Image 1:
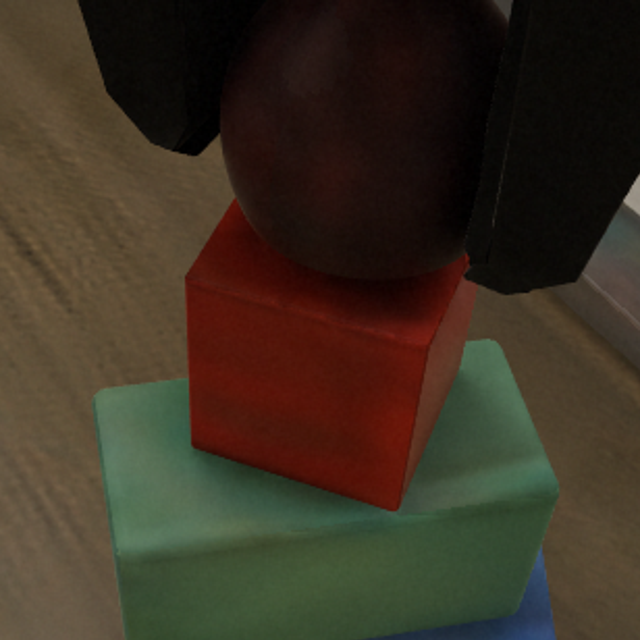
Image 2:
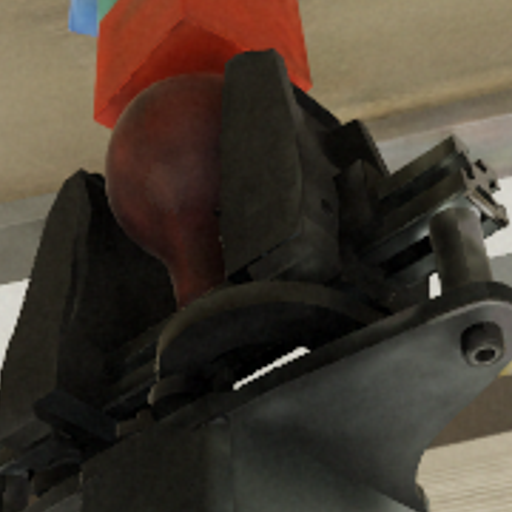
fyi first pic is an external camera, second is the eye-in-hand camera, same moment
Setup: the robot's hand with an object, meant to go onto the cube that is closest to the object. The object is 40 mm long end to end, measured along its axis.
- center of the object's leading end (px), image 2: (199, 133)
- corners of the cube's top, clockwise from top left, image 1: (268, 138), (498, 191), (438, 350), (179, 282)
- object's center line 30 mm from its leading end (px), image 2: (204, 265)
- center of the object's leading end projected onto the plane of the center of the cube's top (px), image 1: (360, 235)
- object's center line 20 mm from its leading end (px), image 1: (385, 26)

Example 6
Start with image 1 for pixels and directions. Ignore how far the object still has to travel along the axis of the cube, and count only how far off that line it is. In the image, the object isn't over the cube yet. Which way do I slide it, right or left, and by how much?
Left, 1.7 mm

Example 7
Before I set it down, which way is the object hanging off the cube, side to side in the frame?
Right
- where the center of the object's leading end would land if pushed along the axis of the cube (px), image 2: (198, 112)
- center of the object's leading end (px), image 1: (365, 195)
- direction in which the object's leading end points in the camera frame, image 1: [-0.03, 0.62, 0.79]
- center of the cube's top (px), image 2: (200, 105)
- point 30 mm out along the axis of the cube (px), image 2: (206, 230)
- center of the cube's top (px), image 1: (345, 235)
